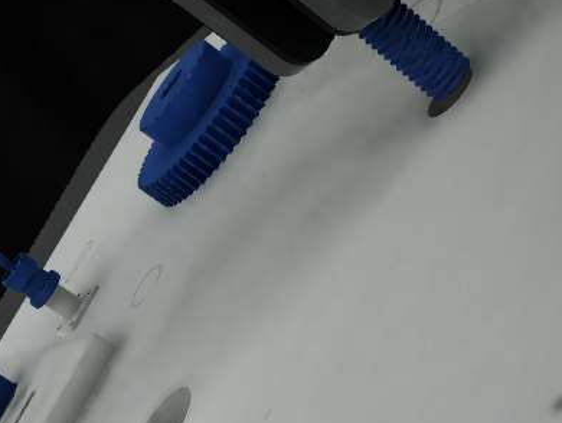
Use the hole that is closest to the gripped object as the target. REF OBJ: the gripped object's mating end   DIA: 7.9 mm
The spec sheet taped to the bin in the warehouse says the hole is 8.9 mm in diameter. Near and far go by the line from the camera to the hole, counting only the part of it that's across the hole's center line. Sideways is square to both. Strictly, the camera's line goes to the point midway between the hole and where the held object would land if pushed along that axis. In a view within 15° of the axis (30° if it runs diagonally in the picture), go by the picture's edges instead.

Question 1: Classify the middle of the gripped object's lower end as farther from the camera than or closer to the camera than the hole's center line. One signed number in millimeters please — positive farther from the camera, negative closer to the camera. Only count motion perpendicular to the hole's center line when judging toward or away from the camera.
-1.5
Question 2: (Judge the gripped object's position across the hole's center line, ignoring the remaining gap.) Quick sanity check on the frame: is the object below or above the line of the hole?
Above
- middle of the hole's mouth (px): [449, 92]
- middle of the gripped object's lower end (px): [451, 80]
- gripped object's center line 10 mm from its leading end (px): [403, 39]
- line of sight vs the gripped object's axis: 72°
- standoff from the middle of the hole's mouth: 1.5 mm
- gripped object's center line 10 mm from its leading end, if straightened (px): [402, 41]
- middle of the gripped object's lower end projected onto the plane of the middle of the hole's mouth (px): [458, 86]
